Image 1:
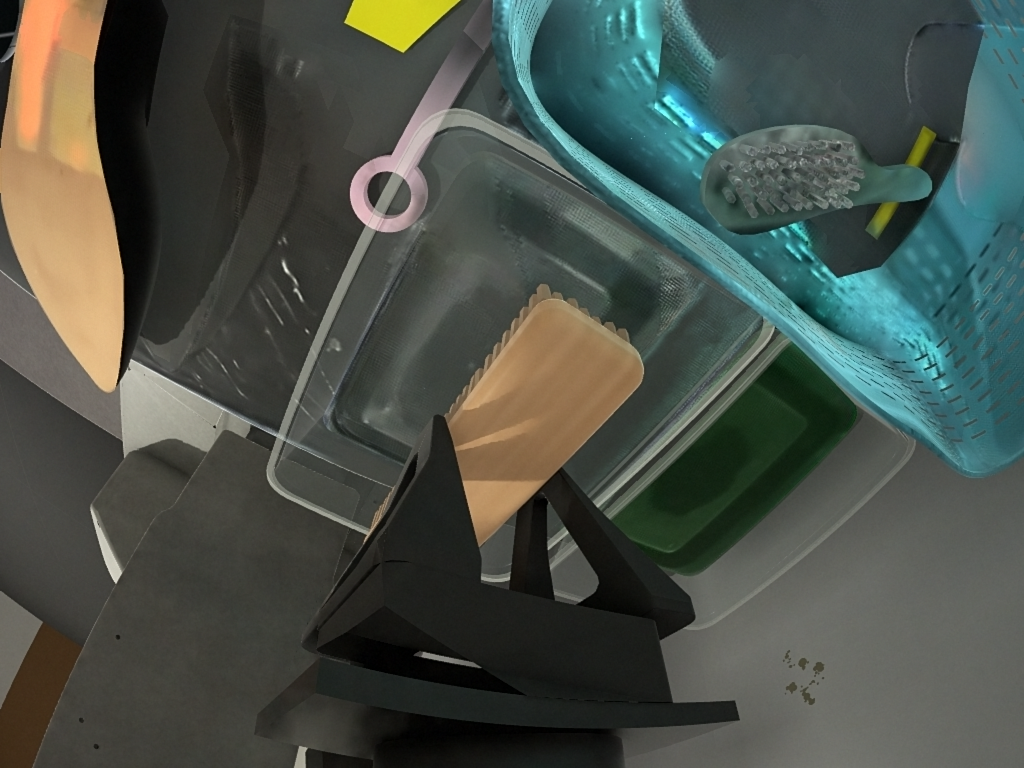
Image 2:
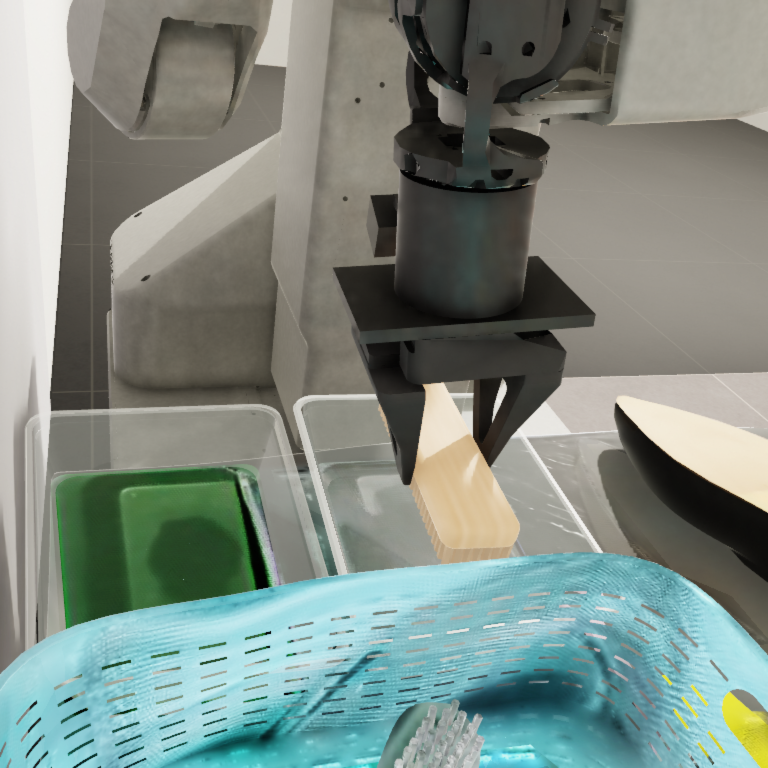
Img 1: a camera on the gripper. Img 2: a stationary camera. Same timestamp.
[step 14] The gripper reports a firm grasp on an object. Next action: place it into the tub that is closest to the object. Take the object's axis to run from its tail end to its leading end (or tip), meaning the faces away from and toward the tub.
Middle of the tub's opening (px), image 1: (480, 420)
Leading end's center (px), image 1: (480, 439)
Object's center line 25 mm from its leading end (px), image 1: (472, 487)
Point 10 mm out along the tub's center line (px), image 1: (478, 438)
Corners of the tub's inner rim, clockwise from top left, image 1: (450, 91), (779, 324), (499, 585), (266, 484)
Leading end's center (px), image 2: (435, 478)
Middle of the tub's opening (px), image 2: (444, 489)
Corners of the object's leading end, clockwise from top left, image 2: (377, 408), (430, 409), (509, 567), (442, 571)
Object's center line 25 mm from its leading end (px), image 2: (445, 440)
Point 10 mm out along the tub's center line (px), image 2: (448, 474)
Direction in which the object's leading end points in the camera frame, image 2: [-0.17, 0.85, 0.51]
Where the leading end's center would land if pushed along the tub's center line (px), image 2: (434, 482)
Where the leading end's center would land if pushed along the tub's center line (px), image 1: (480, 434)

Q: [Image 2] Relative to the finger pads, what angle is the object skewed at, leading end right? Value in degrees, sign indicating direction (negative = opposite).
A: -8

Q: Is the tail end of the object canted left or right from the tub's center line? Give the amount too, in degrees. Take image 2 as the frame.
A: Right, 1°

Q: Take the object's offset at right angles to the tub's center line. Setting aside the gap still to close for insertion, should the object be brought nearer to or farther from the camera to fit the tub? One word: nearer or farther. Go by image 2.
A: nearer
